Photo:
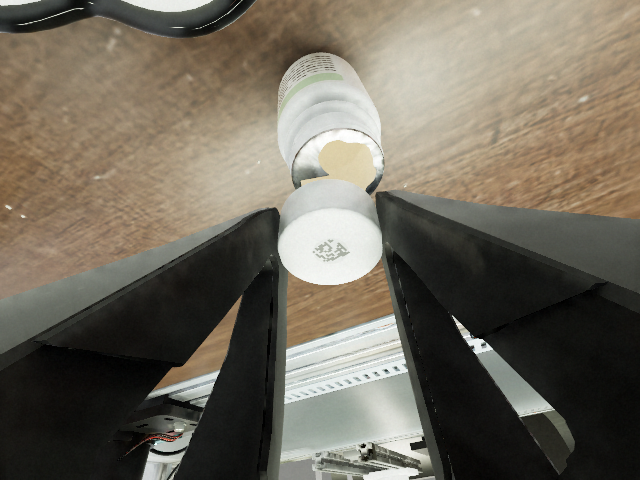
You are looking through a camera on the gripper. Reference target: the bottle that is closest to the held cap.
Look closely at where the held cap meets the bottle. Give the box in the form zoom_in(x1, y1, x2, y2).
zoom_in(210, 80, 480, 350)
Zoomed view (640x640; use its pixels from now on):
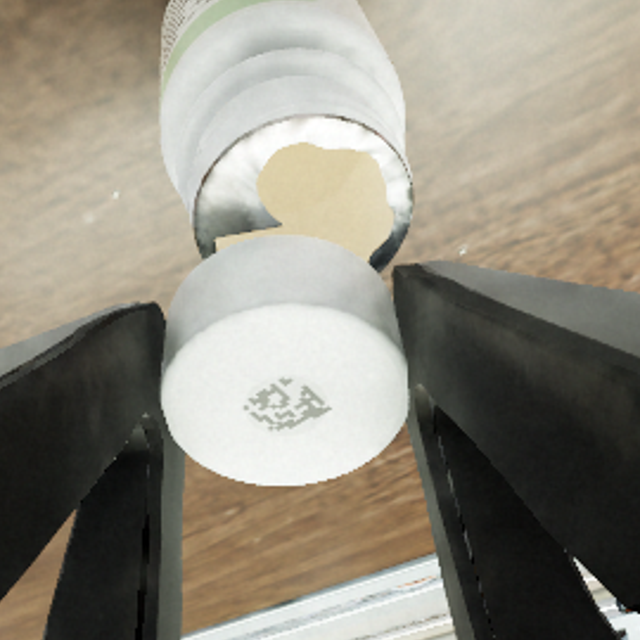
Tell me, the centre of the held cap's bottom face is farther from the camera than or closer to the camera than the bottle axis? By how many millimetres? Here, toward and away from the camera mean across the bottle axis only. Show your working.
Leading end at (281, 334), bottle at (304, 223)
Gap along the axis ≈ 2.3 mm
Pushed straight on, it lands at (279, 320)
Its miss has a component of 89.2 px farther from the camera
Scale that way ≈ 7.33 px/mm
Offset = 89.2 / 7.33 = 12.2 mm
Answer: 12.2 mm farther
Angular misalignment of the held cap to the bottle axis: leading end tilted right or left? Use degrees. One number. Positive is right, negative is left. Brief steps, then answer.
Leading end at (281, 334)
10 mm back along its center line: (285, 395)
If it were straight, that would be at (292, 400)
The difference has a component of 5.9 px left
At about 9.8 px/mm, that's 5.9 / 9.8 = 0.6 mm
Its rear end leans asin(0.6 / 10) = 3° that way, so its leading end points right
Answer: 3
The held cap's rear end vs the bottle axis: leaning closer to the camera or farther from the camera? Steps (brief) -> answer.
Leading end at (281, 334)
10 mm back along its center line: (285, 395)
If it were straight, that would be at (292, 400)
The difference has a component of 6.0 px closer to the camera
At about 6.55 px/mm, that's 6.0 / 6.55 = 0.9 mm
Its rear end leans asin(0.9 / 10) = 5° that way, so its leading end points farther from the camera
Answer: closer
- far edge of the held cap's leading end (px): (299, 414)
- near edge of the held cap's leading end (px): (259, 235)
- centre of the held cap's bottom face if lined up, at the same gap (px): (307, 236)
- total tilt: 6°
